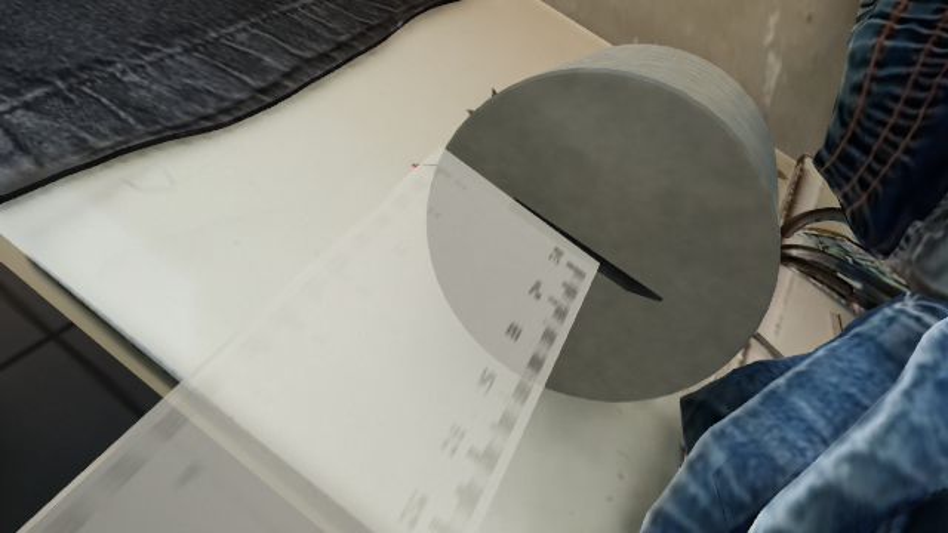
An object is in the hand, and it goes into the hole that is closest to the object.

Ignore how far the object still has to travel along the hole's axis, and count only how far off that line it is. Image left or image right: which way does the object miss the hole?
Image left
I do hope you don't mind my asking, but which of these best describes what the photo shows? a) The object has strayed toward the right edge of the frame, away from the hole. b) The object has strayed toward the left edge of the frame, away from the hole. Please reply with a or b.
b
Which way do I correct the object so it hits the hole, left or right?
right
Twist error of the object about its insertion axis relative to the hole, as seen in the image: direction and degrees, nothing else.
clockwise 5°
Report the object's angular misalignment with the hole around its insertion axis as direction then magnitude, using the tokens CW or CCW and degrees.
CW 5
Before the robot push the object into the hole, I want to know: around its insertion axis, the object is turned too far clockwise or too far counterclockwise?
Too far clockwise
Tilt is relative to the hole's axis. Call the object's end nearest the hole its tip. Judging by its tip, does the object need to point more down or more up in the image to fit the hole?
down
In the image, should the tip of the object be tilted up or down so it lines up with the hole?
down
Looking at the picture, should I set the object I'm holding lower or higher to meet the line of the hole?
lower
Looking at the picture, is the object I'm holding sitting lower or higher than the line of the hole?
higher
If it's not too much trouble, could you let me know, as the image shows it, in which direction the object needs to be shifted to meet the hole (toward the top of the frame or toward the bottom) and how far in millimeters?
Toward the bottom of the frame, 12.9 mm
